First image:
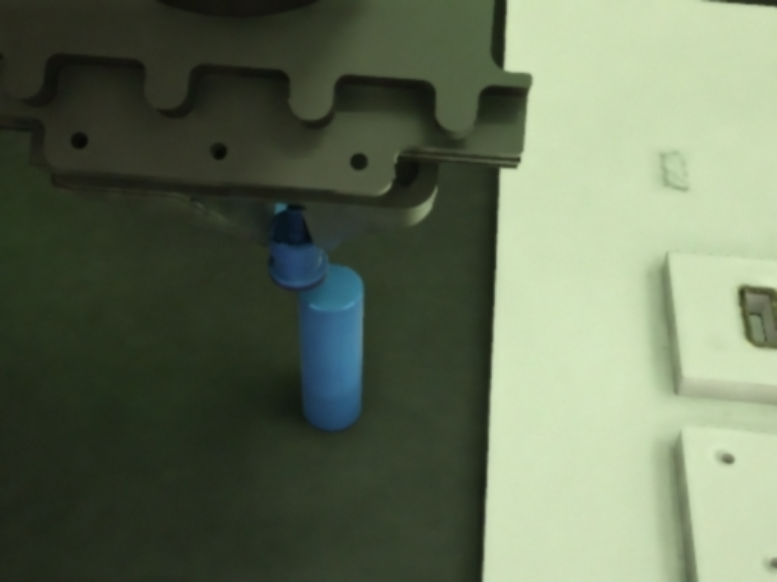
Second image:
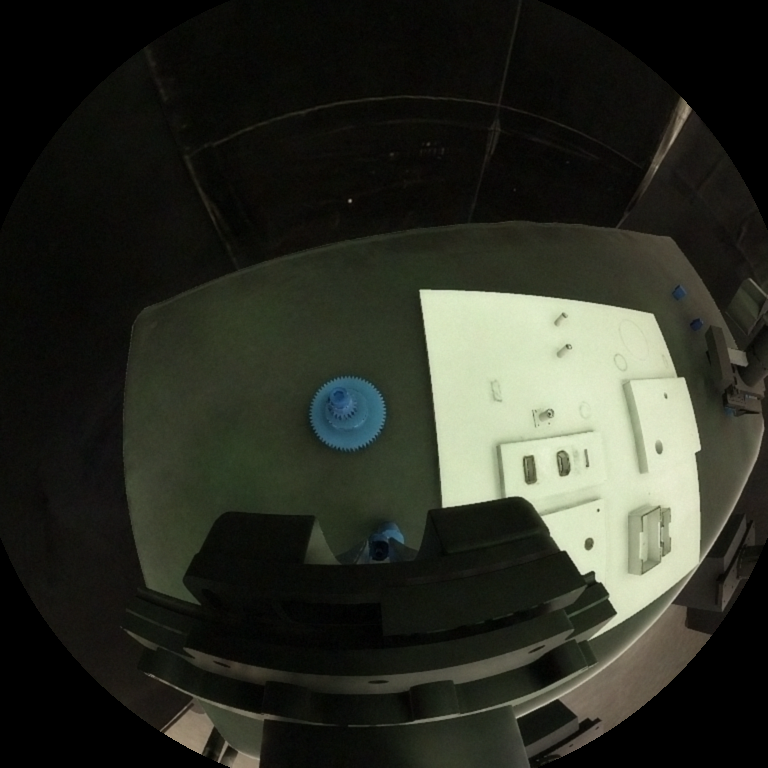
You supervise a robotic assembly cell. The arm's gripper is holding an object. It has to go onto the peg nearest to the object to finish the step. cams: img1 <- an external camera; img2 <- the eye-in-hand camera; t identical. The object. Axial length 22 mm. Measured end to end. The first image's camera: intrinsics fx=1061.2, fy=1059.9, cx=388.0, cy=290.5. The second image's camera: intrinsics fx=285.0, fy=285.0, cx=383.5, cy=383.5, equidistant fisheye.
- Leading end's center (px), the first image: (298, 269)
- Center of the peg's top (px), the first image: (330, 286)
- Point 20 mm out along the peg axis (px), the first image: (329, 225)
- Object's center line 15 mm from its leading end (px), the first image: (295, 227)
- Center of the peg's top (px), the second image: (391, 541)
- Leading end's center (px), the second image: (378, 543)
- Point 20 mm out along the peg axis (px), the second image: (392, 547)
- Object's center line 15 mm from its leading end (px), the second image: (378, 550)
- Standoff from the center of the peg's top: 4.7 mm
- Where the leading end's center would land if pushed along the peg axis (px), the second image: (378, 542)
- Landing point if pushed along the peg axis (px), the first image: (299, 283)

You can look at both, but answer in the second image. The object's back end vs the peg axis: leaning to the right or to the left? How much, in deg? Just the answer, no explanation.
0°

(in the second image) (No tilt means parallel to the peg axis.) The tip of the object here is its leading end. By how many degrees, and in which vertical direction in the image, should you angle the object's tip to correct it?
5° down

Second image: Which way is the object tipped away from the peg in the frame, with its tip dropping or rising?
rising
